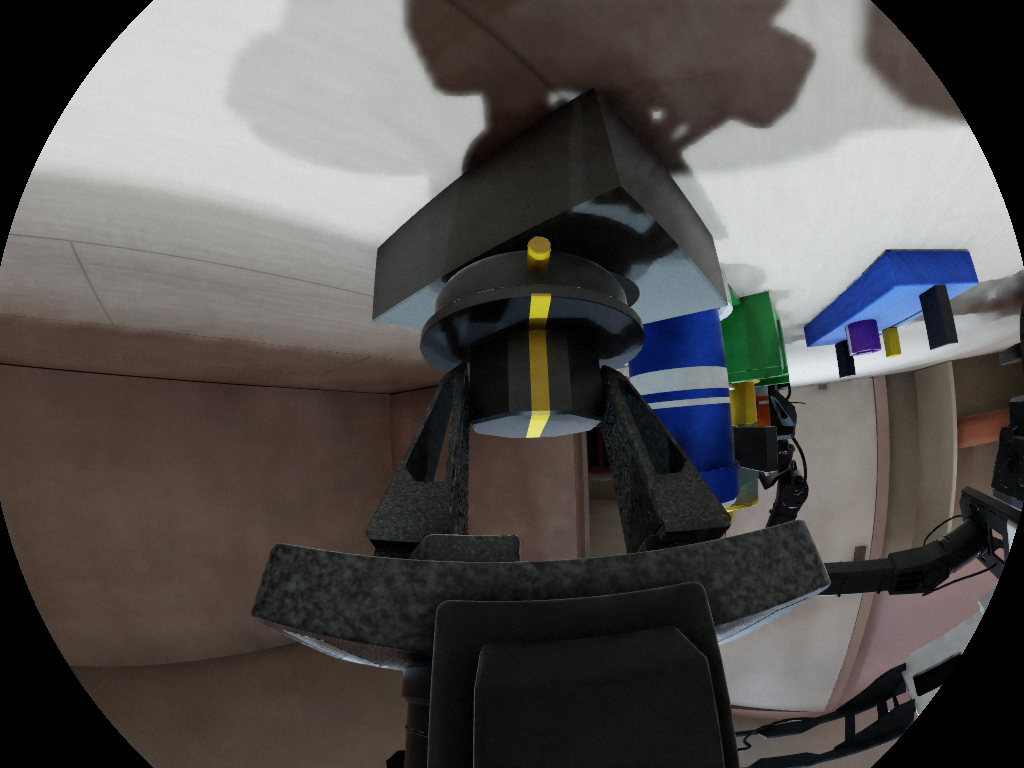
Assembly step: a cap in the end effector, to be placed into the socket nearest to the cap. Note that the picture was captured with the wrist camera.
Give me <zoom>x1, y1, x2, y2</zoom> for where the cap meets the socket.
<zoom>170, 0, 750, 580</zoom>
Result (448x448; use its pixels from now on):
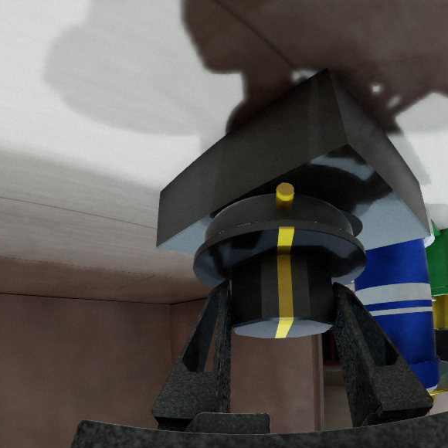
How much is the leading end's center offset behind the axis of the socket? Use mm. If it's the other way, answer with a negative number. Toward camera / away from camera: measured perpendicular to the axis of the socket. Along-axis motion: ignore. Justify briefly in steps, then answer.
Leading end at (278, 235), socket at (296, 234)
Gap along the axis ≈ 12.0 mm
Pushed straight in, it lands at (277, 212)
Its miss has a component of 23.0 px toward the viewer
Scale that way ≈ 0.66 px/mm
Offset = 23.0 / 0.66 = 34.8 mm
So: -34.8
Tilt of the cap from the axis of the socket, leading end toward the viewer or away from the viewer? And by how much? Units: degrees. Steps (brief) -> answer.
If it were straight, the cap would be seen about 71° from end-on
It's seen about 60° from end-on
Its back end leans 71 - 60 = 11° toward the viewer, so its leading end points away from the viewer
So: away, 11 deg
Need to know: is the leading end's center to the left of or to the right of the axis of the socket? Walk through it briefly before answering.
Leading end at (278, 235), socket at (296, 234)
Gap along the axis ≈ 12.0 mm
Pushed straight in, it lands at (277, 212)
Its miss has a component of 18.0 px to the left
Scale that way ≈ 1.81 px/mm
Offset = 18.0 / 1.81 = 9.9 mm
So: left
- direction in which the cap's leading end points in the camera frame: [-0.02, -0.95, 0.30]
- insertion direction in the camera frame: [-0.05, -0.99, 0.12]
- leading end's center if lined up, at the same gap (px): (298, 253)
